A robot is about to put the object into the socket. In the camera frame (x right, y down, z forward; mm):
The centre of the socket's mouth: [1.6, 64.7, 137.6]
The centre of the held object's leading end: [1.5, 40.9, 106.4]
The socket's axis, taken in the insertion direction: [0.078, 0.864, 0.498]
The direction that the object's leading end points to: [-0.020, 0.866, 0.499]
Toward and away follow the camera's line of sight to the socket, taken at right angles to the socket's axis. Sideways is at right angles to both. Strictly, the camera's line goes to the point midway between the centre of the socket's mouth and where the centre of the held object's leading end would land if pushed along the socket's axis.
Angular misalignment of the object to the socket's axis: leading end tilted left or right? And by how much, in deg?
Left, 5.6°
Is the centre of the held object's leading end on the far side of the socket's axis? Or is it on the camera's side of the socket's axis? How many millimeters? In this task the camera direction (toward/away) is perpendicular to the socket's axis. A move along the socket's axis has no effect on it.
Camera's side, 15.4 mm
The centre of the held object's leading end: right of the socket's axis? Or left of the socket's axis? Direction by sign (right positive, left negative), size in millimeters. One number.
1.4
